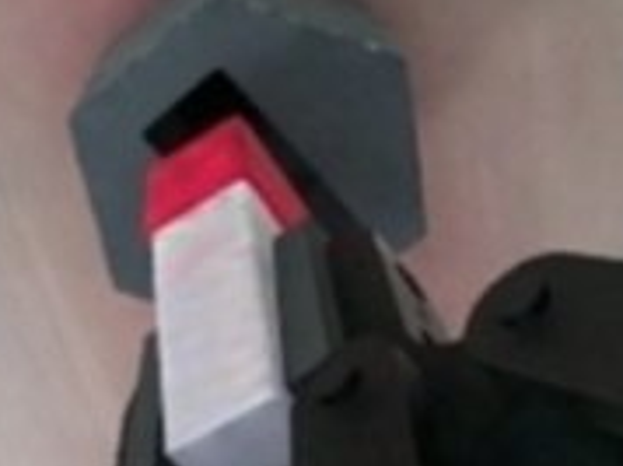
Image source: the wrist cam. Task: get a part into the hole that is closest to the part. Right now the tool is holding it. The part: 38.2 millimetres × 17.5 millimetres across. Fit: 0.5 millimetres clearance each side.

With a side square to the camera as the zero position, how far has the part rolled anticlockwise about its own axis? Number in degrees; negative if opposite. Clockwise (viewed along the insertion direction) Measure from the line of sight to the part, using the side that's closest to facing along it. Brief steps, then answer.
Across its leading end, its midline runs from [212, 256] to [302, 202]
Square to the camera, that would run from [204, 238] to [309, 221]
So it's rolled about 24° anticlockwise
Final answer: +24

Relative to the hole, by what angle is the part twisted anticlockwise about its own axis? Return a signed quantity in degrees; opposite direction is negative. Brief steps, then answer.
Across its leading end, its midline runs from [212, 256] to [302, 202]
Matched to the hole, that would run from [217, 261] to [298, 197]
So it's rolled about 8° clockwise
Final answer: -8

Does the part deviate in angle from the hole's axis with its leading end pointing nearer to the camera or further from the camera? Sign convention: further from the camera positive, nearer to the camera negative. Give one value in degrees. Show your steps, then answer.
If it were straight, the part would be seen about 25° from end-on
It's seen about 29° from end-on
Its back end leans 29 - 25 = 4° further from the camera, so its leading end points nearer to the camera
Final answer: -4

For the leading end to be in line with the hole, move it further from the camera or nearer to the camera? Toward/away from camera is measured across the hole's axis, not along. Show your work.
Leading end at [257, 229], hole at [253, 179]
Gap along the axis ≈ 14.7 mm
Pushed straight in, it lands at [254, 194]
Its miss has a component of 15.4 px further from the camera
Scale that way ≈ 5.22 px/mm
Offset = 15.4 / 5.22 = 3.0 mm
Final answer: nearer
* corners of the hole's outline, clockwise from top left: [138, 133], [219, 64], [361, 223], [283, 283]
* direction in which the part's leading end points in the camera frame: [-0.10, -0.56, 0.82]
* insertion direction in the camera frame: [-0.06, -0.51, 0.86]
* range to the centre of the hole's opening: 16.5 cm
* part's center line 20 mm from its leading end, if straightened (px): [261, 288]
